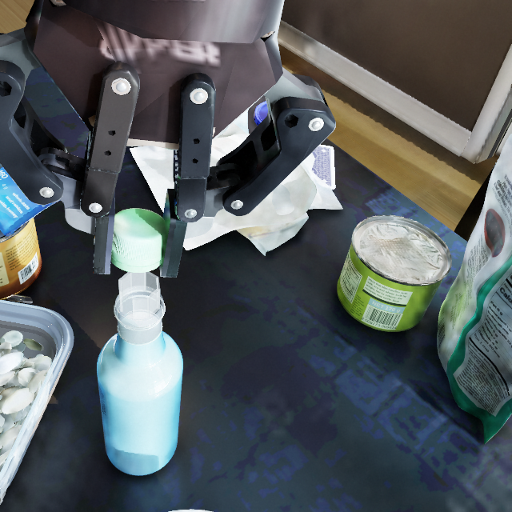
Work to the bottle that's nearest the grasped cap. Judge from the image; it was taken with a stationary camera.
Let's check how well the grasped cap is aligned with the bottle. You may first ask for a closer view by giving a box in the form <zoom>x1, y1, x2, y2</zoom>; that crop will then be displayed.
<zoom>70, 210, 190, 330</zoom>
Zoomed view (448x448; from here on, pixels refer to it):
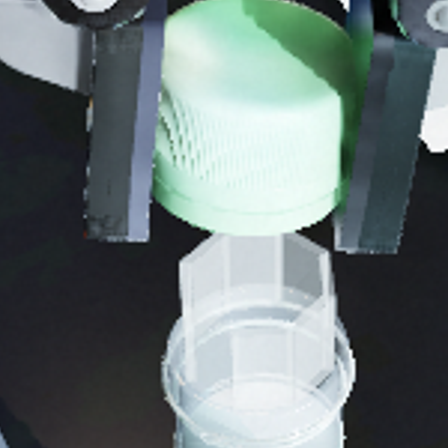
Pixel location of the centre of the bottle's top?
x=257, y=279
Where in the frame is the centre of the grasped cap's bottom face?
x=245, y=171
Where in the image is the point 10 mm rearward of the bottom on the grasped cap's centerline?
x=251, y=107
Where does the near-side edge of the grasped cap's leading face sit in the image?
x=247, y=237
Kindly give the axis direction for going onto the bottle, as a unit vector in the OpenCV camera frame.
[-0.13, 0.71, 0.69]
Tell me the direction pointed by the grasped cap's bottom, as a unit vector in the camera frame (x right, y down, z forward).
[-0.21, 0.78, 0.60]
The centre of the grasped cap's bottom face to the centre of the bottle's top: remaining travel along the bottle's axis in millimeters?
18.1 mm
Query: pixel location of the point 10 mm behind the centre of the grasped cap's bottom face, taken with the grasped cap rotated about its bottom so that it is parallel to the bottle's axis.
x=243, y=112
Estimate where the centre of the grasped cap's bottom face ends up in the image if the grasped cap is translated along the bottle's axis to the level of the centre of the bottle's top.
x=247, y=270
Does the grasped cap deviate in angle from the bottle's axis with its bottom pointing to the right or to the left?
left
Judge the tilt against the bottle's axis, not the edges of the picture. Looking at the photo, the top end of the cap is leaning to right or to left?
right
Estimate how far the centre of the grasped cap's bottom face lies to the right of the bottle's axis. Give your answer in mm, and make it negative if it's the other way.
-1.3
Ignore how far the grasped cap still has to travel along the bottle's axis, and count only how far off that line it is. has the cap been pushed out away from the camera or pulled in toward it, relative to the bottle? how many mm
pushed out away from the camera, 1.6 mm
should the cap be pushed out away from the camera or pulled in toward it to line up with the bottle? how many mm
pulled in toward the camera, 1.6 mm
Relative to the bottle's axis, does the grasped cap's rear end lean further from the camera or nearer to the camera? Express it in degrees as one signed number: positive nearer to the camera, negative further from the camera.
-6
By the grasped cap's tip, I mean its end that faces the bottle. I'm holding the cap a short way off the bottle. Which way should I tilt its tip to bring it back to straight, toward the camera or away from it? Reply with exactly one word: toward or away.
away
